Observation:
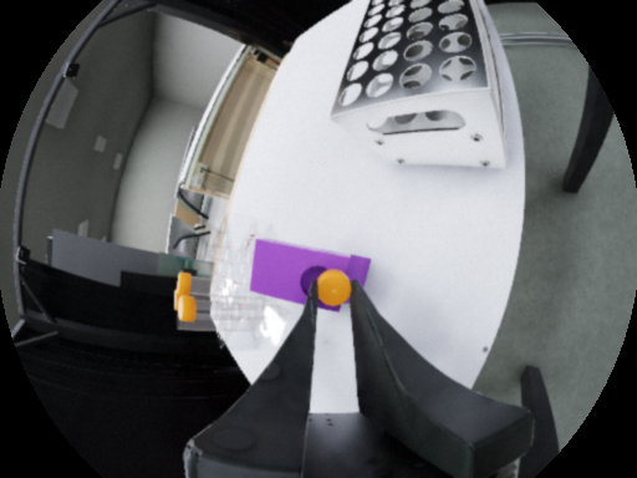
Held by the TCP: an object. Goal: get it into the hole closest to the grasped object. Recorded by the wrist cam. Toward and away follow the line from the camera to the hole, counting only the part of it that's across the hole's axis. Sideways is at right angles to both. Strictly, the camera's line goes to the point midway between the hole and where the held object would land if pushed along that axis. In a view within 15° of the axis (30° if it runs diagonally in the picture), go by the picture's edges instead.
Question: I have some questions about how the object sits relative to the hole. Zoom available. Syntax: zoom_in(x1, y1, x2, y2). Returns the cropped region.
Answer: zoom_in(270, 220, 400, 350)
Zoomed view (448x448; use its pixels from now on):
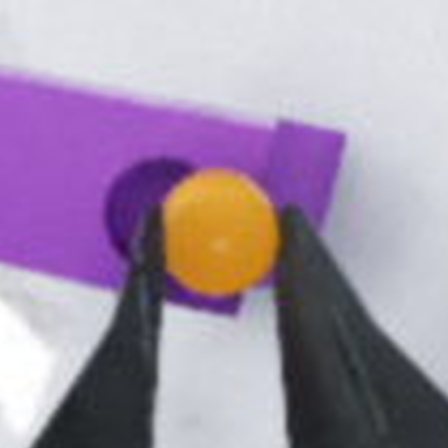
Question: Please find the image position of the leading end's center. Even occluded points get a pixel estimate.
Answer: (216, 223)
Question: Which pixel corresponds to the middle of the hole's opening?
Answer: (163, 217)
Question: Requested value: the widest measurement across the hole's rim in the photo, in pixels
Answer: 122 px
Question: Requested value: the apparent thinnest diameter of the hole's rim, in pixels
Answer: 117 px
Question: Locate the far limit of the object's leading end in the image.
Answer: (190, 270)
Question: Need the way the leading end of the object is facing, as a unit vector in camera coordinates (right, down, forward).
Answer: [0.01, -0.12, 0.99]
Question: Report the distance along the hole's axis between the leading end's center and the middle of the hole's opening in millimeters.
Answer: Hard to tell at this size: roughly 0 to 15 mm. A closer look would help.
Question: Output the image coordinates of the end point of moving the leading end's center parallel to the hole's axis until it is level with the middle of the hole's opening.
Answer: (218, 218)
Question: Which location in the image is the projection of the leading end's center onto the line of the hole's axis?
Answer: (160, 223)
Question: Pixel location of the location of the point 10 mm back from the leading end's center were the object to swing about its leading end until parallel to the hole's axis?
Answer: (210, 237)
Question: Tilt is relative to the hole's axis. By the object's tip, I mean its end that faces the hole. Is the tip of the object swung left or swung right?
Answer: It's swung left.
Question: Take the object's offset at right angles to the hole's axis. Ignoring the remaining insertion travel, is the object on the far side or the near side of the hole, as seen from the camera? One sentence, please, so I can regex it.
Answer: It is on the near side.
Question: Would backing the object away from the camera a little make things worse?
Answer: No
